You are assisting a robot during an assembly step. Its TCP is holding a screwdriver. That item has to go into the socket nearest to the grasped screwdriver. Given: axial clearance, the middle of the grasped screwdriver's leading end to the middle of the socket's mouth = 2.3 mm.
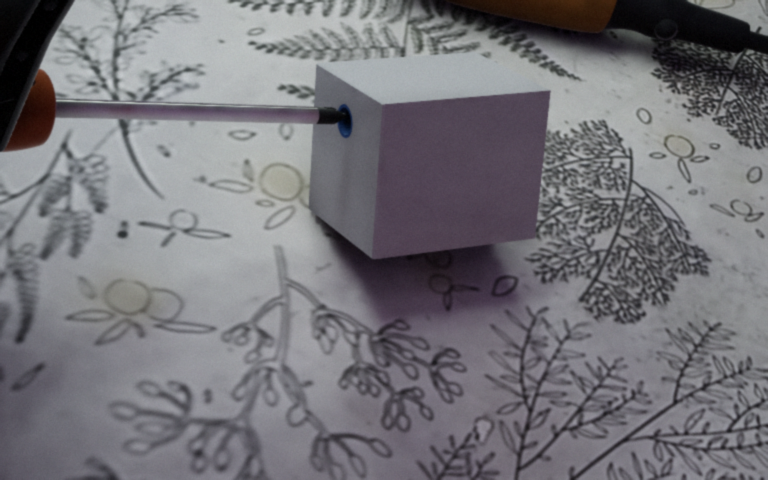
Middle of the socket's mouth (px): [344, 121]
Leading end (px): [344, 116]
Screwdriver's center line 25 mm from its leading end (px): [246, 113]
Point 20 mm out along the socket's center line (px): [265, 128]
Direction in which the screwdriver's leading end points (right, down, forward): [0.85, -0.01, 0.53]
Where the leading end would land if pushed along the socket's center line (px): [353, 115]
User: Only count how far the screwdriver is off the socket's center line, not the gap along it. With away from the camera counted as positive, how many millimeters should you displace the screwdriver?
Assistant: 5 mm
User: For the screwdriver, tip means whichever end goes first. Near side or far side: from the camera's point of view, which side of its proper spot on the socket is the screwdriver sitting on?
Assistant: Near side
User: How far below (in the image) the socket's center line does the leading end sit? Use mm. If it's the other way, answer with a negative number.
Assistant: -1
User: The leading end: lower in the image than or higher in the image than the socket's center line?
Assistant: Higher
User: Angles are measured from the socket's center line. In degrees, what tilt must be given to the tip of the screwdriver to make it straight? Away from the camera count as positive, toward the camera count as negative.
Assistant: -5°
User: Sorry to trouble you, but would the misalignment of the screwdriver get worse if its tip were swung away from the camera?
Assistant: Yes
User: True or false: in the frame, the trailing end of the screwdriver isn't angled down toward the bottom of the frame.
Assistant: True
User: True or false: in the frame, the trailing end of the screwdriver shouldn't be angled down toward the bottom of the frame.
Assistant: False
